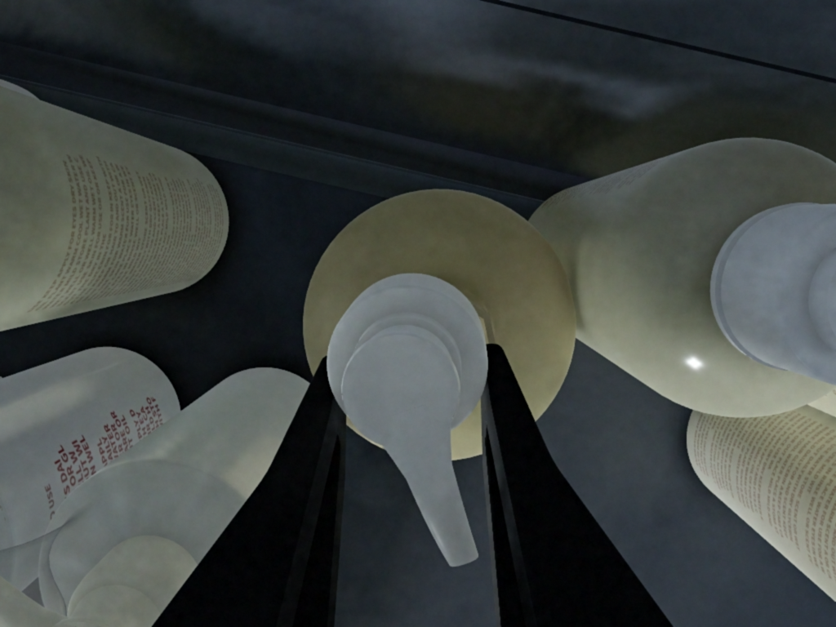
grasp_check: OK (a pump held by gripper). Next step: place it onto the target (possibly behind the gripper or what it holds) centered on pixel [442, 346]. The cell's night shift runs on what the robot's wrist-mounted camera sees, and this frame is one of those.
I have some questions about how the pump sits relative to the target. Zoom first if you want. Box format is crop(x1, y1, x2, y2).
crop(200, 200, 500, 500)
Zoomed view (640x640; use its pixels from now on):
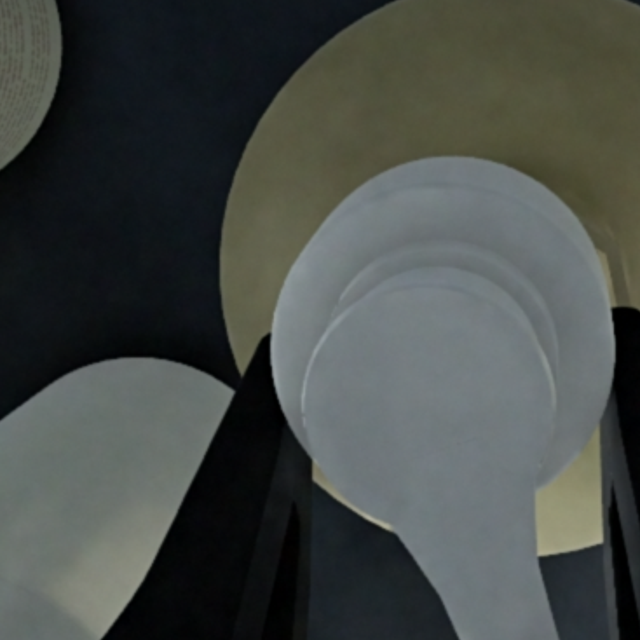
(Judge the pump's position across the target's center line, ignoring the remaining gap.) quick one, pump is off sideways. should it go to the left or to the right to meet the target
to the right
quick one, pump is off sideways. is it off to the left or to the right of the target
to the left
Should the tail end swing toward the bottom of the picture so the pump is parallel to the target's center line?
no
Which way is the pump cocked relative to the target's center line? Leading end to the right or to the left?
right
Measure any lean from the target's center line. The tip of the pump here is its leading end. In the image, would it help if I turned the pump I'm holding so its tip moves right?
No
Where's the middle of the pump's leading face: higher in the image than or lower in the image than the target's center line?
higher
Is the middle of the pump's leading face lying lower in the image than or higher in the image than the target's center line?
higher
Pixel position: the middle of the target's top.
(518, 313)
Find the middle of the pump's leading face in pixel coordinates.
(452, 310)
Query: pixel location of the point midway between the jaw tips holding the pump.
(452, 353)
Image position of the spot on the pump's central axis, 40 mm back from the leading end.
(427, 411)
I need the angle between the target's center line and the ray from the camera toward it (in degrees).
8°
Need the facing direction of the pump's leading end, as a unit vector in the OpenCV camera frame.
[0.04, -0.14, 0.99]
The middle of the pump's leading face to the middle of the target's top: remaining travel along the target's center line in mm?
Unclear from nearly end-on: probably 5 to 23 mm. A side view would help.
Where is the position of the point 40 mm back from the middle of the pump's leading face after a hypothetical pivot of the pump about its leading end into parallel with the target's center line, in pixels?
(443, 392)
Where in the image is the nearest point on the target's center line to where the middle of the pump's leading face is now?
(520, 328)
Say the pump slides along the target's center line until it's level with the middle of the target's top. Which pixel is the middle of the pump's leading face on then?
(454, 296)
